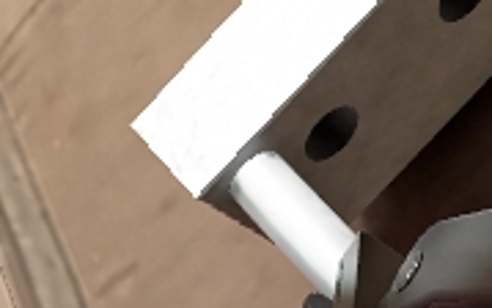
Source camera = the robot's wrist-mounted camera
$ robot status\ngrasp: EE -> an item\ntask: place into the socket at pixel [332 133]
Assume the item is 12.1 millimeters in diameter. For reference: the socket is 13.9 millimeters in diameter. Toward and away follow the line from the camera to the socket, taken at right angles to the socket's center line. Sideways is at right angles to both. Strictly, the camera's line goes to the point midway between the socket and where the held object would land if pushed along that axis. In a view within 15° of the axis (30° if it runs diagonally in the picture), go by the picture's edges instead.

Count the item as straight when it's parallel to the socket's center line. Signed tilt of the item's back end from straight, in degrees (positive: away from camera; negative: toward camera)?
+6°

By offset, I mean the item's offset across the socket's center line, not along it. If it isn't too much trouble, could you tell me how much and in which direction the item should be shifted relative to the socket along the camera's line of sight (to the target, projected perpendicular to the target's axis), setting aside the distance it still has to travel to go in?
10.6 mm away from the camera

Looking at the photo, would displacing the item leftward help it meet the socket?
No

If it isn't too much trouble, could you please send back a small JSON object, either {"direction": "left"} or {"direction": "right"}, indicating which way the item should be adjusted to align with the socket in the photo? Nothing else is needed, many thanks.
{"direction": "right"}
